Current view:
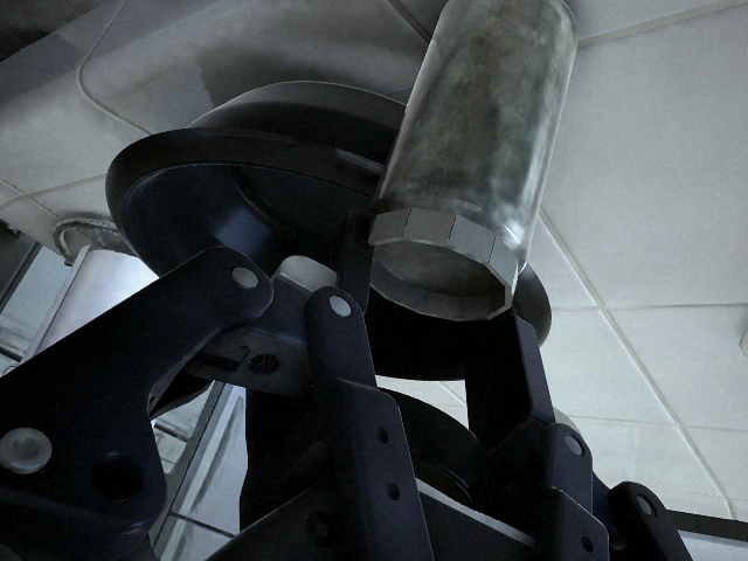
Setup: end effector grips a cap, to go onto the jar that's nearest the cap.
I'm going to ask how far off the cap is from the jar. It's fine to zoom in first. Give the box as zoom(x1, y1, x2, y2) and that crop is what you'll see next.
zoom(210, 190, 580, 560)
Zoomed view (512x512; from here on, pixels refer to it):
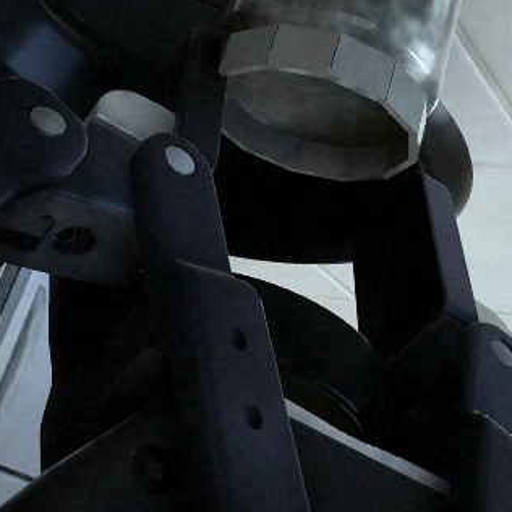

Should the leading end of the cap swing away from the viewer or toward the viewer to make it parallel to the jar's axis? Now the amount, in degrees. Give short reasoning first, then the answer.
If it were straight, the cap would be seen about 77° from end-on
It's seen about 65° from end-on
Its back end leans 77 - 65 = 12° toward the viewer, so its leading end points away from the viewer
Final answer: Toward, 12°

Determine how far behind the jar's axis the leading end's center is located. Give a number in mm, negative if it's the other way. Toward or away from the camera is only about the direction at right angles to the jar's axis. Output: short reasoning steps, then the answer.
Leading end at [244, 345], jar at [307, 128]
Gap along the axis ≈ 38.2 mm
Pushed straight on, it lands at [306, 135]
Its miss has a component of 7.9 px away from the viewer
Scale that way ≈ 2.58 px/mm
Offset = 7.9 / 2.58 = 3.1 mm
Final answer: +3.1

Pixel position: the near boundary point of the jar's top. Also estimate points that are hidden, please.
[323, 73]

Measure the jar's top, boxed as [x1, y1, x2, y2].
[201, 65, 418, 180]

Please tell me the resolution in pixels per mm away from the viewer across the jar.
2.6

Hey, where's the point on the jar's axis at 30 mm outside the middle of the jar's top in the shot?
[259, 290]
